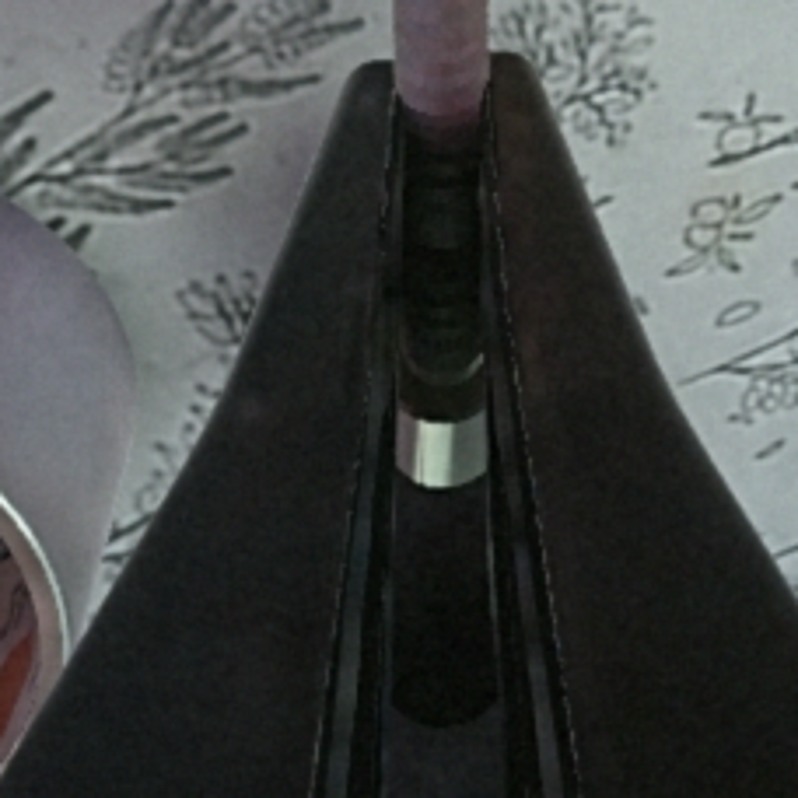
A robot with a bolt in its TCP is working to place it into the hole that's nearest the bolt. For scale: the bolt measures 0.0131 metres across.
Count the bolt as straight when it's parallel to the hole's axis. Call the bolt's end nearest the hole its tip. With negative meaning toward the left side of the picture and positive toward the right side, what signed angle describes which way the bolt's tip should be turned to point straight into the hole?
+2°
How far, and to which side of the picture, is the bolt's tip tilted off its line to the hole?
2° to the left
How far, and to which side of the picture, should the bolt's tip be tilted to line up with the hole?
2° to the right
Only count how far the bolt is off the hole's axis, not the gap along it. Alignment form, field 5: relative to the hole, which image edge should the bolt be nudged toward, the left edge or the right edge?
Left edge
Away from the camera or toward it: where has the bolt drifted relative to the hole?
Away from it
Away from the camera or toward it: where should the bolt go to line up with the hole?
Toward it
